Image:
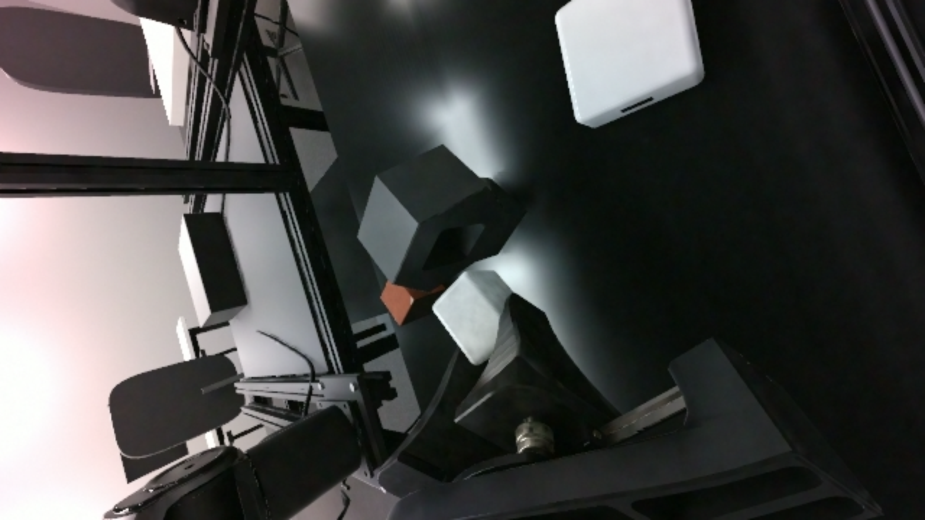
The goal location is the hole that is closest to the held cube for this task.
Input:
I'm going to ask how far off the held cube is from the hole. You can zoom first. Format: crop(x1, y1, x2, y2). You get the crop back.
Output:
crop(350, 180, 520, 350)
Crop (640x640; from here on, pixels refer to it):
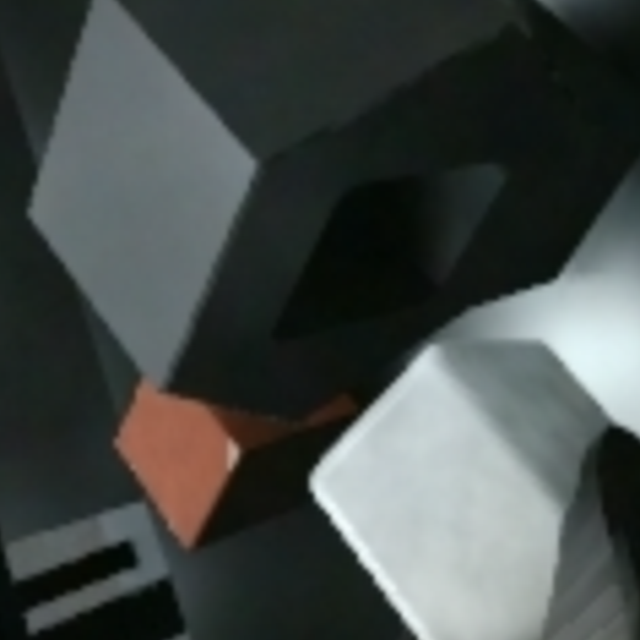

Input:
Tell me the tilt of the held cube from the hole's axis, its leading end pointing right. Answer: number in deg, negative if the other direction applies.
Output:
+2

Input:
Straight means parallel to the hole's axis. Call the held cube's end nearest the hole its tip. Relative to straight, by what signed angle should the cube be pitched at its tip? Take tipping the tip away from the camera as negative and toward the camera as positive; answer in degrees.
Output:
-3°

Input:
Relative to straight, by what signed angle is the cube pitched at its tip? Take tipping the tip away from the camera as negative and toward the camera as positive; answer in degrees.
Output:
+3°

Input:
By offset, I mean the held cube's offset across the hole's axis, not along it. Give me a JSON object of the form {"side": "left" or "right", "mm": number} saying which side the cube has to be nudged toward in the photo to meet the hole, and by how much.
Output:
{"side": "right", "mm": 10}

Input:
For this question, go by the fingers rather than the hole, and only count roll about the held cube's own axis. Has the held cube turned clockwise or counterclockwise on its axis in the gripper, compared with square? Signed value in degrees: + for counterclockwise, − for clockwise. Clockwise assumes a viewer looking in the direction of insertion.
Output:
-9

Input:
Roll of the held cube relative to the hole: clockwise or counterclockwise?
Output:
clockwise
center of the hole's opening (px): [394, 250]
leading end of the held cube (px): [426, 400]
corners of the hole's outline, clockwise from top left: [345, 185], [517, 159], [432, 301], [264, 346]
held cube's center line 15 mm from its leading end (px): [495, 487]
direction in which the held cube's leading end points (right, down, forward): [-0.60, -0.72, 0.35]
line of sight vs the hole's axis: 64 degrees
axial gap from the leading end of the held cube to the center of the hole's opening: 20 mm
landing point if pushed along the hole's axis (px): [339, 298]
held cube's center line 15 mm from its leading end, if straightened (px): [497, 484]
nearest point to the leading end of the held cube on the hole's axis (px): [483, 350]
